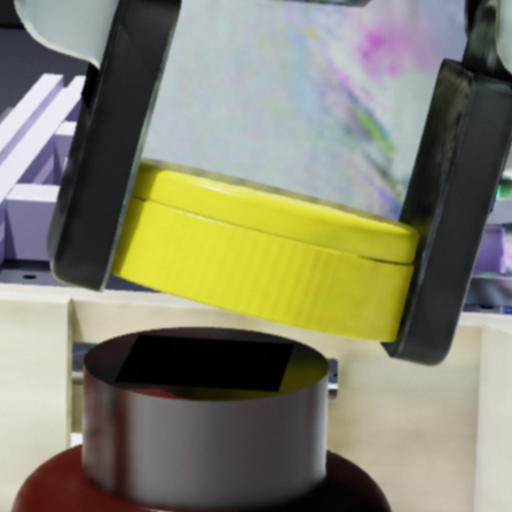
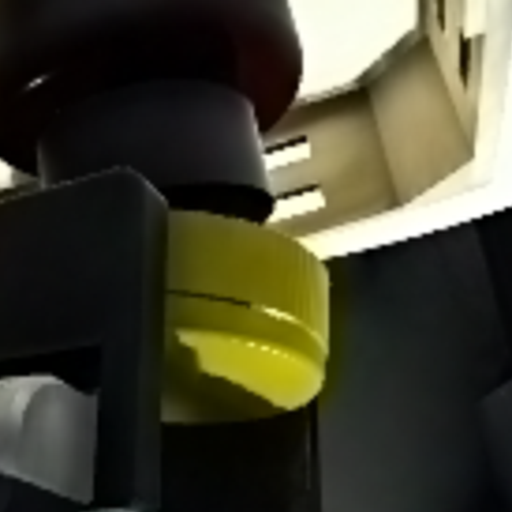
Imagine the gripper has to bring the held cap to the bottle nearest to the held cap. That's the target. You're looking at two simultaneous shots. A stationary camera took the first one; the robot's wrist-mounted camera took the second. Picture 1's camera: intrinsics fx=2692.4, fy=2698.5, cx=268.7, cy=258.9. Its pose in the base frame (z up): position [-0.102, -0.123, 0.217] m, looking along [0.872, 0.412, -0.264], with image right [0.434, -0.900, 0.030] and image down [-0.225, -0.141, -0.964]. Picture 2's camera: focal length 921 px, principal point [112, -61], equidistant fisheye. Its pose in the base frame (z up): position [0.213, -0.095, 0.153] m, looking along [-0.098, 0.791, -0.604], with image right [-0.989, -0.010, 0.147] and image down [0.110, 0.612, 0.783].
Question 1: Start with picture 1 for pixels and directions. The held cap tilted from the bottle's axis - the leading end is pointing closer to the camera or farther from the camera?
Closer

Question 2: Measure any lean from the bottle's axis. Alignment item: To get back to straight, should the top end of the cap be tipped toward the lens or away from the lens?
The top end should be tipped 11.0° toward the lens.

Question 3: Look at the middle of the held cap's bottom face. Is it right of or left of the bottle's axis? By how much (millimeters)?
4.9 mm right

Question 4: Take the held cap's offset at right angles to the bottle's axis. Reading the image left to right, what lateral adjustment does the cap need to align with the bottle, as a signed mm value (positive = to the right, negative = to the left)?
-4.9 mm

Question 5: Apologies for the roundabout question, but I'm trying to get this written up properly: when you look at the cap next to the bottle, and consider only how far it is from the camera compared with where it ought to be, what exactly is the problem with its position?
It's too close to the camera

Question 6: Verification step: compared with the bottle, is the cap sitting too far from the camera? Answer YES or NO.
NO

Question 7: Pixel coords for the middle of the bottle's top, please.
[206, 362]

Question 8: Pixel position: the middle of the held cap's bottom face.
[246, 301]

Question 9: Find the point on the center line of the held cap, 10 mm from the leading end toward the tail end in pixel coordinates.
[265, 226]

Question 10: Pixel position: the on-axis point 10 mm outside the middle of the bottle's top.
[208, 288]

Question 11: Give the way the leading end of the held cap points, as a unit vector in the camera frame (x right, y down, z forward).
[-0.25, 0.97, 0.07]

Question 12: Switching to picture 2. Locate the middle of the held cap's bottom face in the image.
[174, 279]

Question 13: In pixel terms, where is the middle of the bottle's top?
[163, 229]

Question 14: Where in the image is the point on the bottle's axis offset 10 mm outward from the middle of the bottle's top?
[176, 297]

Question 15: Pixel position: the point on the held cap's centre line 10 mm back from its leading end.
[167, 351]

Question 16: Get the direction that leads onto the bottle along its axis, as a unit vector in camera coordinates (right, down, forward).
[-0.15, -0.78, 0.60]

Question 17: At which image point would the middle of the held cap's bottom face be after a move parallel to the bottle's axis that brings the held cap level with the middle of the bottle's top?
[162, 216]

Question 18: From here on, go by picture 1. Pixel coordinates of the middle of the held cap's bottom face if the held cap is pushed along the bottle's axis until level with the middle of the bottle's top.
[244, 367]
